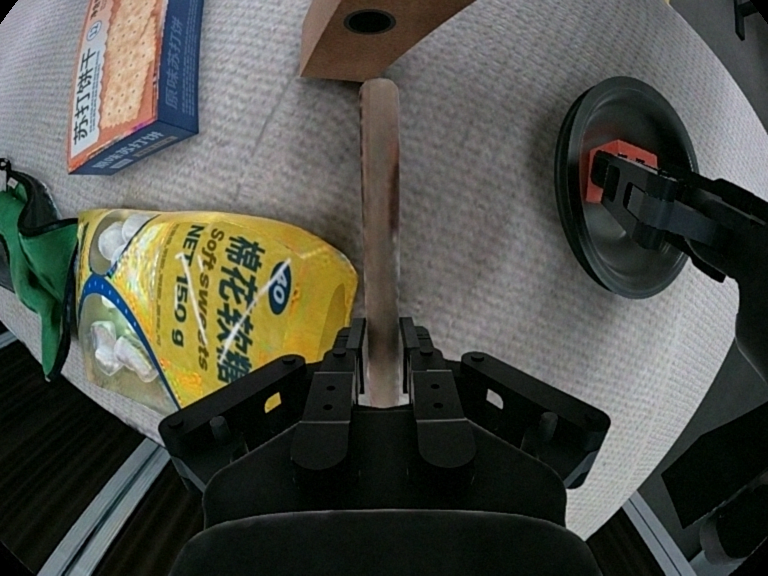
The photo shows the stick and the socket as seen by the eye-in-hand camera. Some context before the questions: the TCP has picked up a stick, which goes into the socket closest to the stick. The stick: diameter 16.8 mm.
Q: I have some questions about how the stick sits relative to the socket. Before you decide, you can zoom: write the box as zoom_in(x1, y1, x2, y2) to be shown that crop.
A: zoom_in(260, 0, 520, 260)
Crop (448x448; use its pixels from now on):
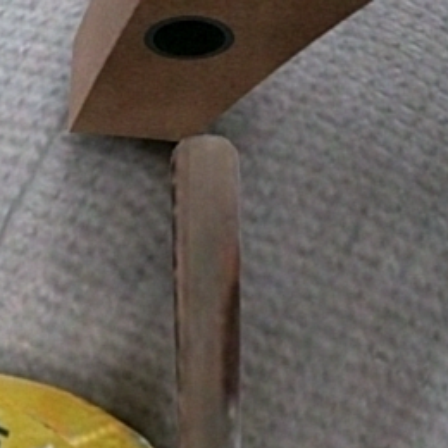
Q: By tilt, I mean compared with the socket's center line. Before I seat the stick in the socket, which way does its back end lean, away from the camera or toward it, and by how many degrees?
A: Away from the camera, by 7 degrees.
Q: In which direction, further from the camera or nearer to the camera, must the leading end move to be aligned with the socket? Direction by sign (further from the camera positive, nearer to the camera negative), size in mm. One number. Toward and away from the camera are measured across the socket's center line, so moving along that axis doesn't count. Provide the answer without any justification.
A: -8
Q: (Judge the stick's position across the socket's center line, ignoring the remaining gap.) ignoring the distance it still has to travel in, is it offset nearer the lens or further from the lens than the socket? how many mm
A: further from the lens, 8 mm
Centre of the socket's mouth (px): (189, 39)
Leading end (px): (204, 141)
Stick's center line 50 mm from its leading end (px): (207, 336)
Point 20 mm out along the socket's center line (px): (189, 105)
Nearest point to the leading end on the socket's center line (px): (189, 128)
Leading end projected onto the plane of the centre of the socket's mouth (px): (203, 54)
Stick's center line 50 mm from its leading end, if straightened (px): (206, 336)
